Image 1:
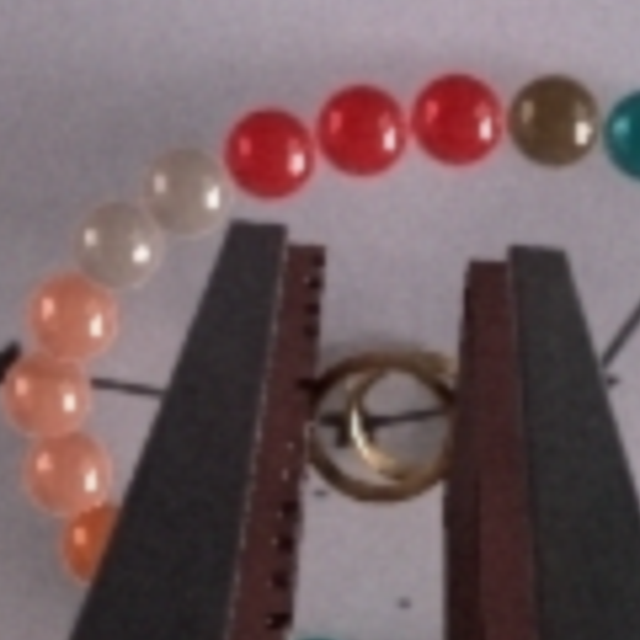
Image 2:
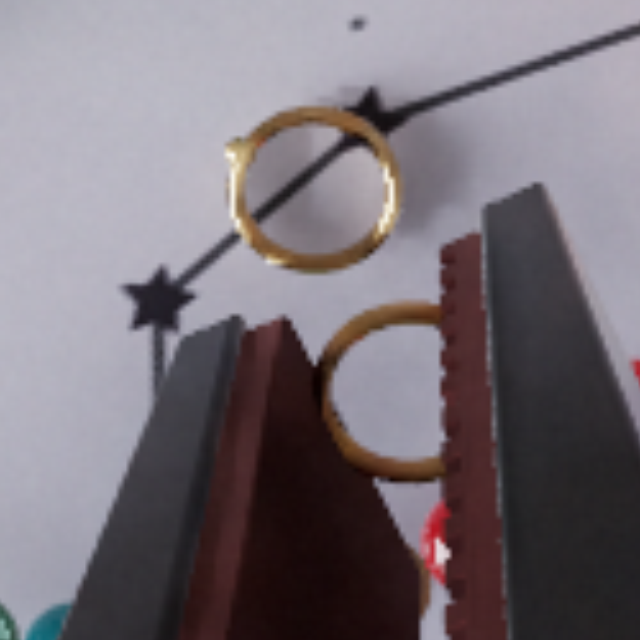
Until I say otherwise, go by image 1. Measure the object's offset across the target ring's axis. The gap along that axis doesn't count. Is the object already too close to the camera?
Yes
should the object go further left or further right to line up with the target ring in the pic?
further right
